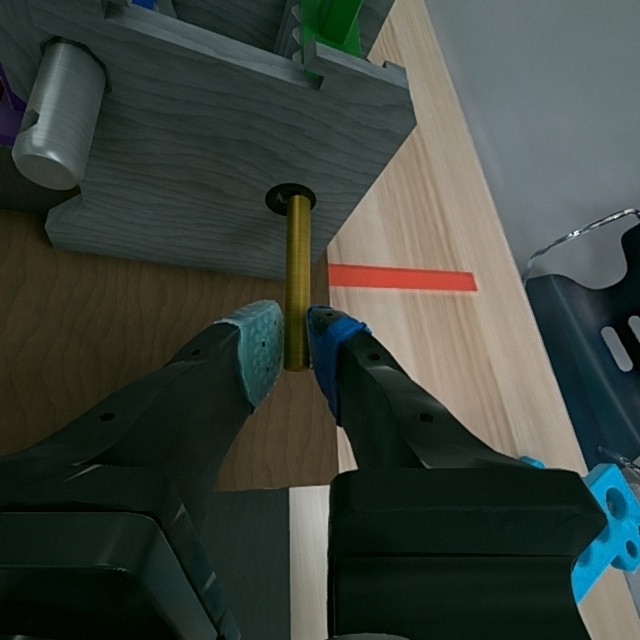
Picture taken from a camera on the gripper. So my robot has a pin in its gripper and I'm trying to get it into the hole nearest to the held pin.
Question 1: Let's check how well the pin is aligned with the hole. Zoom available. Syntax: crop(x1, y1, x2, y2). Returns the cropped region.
crop(230, 160, 370, 300)
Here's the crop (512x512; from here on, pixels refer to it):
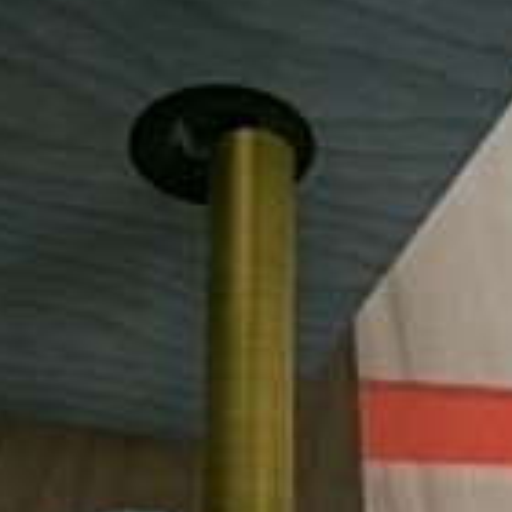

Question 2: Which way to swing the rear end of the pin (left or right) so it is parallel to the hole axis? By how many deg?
0°

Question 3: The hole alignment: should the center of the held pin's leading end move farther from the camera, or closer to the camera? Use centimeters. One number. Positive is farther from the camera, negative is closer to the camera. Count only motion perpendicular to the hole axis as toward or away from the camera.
+0.1

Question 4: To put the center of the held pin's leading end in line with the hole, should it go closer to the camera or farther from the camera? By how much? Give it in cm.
0.1 cm farther

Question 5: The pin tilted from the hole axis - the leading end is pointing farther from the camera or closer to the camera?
closer

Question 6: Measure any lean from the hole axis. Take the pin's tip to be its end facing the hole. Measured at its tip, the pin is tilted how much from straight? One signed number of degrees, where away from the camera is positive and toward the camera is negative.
-3°

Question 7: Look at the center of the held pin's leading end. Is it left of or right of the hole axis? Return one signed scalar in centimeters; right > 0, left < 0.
+0.3

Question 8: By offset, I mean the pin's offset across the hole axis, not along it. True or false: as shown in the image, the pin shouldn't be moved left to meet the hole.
False
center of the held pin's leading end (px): (251, 150)
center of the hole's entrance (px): (223, 147)
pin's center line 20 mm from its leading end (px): (249, 338)
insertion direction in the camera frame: [-0.02, -0.93, 0.36]
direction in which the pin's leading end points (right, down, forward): [-0.01, -0.95, 0.31]

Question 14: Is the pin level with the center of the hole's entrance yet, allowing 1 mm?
yes
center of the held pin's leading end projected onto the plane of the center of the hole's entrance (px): (251, 143)
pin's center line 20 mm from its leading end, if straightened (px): (250, 331)
